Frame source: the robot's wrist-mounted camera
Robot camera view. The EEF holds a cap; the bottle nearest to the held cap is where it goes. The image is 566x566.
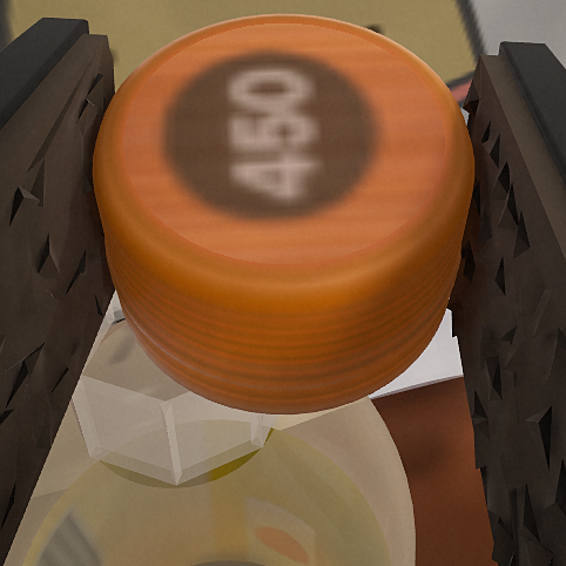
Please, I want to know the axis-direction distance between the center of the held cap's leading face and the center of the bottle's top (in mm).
10
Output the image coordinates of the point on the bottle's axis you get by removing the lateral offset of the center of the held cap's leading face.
(161, 238)
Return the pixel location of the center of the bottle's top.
(169, 302)
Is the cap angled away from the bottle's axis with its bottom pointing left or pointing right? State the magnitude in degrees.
1° right
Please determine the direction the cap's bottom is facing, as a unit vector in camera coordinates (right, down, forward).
[-0.04, 0.62, 0.79]
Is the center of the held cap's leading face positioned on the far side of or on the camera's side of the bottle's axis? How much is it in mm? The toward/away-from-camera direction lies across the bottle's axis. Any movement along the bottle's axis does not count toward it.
4 mm to the camera's side
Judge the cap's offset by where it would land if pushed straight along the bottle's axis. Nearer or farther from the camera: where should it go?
farther
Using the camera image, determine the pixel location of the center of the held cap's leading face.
(285, 261)
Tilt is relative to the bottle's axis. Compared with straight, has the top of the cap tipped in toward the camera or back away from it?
It has tipped 5 degrees in toward the camera.
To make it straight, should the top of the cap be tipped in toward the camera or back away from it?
It should be tipped 5 degrees back away from the camera.
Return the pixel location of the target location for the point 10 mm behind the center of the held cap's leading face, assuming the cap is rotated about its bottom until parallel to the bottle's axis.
(287, 189)
